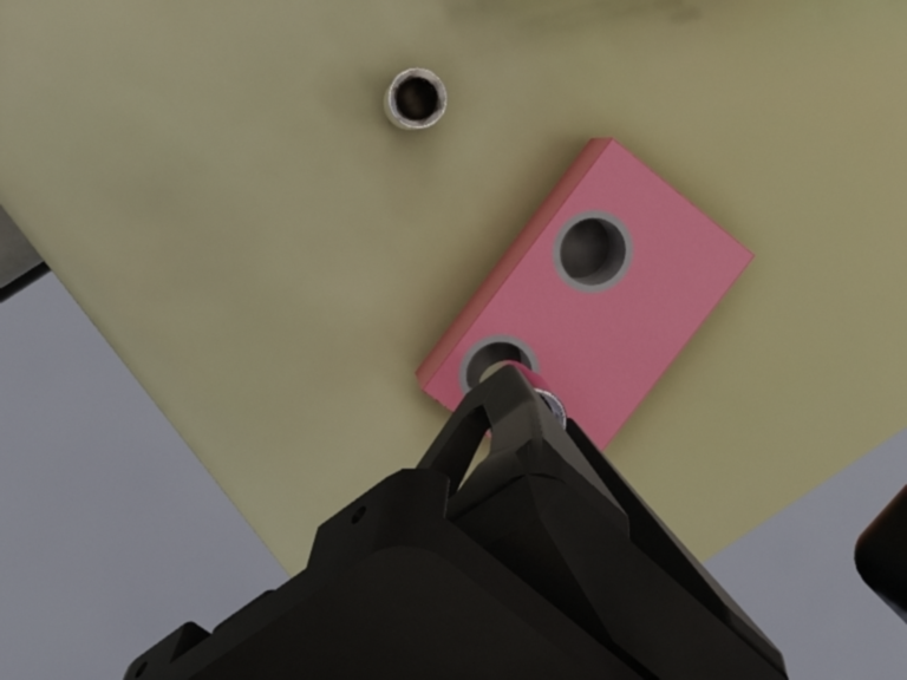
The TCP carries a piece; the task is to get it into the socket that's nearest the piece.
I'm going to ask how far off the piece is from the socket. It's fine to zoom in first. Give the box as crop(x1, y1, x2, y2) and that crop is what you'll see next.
crop(420, 300, 590, 470)
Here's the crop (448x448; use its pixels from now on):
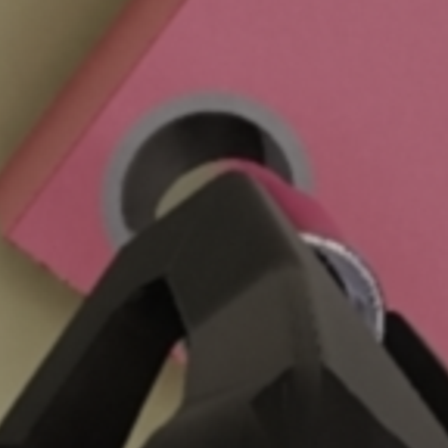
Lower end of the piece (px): (225, 231)
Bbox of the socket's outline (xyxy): [121, 111, 294, 282]
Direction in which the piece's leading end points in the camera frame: [-0.15, -0.29, 0.95]
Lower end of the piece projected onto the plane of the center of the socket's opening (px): (186, 179)

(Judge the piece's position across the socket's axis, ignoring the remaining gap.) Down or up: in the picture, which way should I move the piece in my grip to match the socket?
down

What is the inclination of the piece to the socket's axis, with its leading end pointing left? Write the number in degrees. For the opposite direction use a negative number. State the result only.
1
